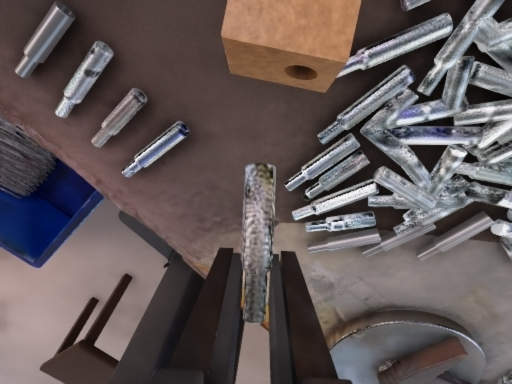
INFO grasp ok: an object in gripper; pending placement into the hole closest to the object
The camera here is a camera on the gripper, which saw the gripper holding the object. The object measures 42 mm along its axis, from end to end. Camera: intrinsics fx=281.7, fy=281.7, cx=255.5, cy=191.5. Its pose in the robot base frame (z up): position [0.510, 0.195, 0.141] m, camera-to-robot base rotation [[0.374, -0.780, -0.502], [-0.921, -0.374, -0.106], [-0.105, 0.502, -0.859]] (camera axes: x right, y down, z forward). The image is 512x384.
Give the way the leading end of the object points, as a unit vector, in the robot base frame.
[0.72, 0.31, -0.62]
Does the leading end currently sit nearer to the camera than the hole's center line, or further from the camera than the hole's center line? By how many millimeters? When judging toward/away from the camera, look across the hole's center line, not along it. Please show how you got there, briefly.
Leading end at [260, 166], hole at [300, 73]
Gap along the axis ≈ 29.0 mm
Pushed straight in, it lands at [281, 66]
Its miss has a component of 2.5 px nearer to the camera
Scale that way ≈ 1.46 px/mm
Offset = 2.5 / 1.46 = 1.7 mm
So: nearer, 1.7 mm
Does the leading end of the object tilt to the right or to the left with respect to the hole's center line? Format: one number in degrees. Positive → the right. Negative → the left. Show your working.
Leading end at [260, 166]
30 mm back along its center line: [256, 274]
If it were straight, that would be at [239, 267]
The difference has a component of 17.5 px to the right
At about 3.55 px/mm, that's 17.5 / 3.55 = 4.9 mm
Its tail end leans asin(4.9 / 30) = 9° that way, so its leading end points to the left
So: -9
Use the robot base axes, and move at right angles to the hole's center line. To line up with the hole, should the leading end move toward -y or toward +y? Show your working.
Move to the right ≈ 5.8 mm, along [0.22, -0.97, 0.03]
Move further from the camera ≈ 1.7 mm, along [-0.47, -0.13, -0.87]
y: 5.8 × -0.97 + 1.7 × -0.13 = -5.8 mm
So: -y
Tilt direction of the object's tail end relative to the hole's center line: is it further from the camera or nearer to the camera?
nearer
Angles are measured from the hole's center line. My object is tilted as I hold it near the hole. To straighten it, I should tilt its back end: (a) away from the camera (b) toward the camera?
a
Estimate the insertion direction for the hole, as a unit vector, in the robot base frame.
[0.85, 0.18, -0.49]
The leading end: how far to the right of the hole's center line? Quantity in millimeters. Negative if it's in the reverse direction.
-5.8
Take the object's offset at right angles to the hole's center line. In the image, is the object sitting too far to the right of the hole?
No
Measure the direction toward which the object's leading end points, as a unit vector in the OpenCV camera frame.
[0.04, -0.99, 0.14]
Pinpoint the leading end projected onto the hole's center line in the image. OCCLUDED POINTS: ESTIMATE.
[280, 171]
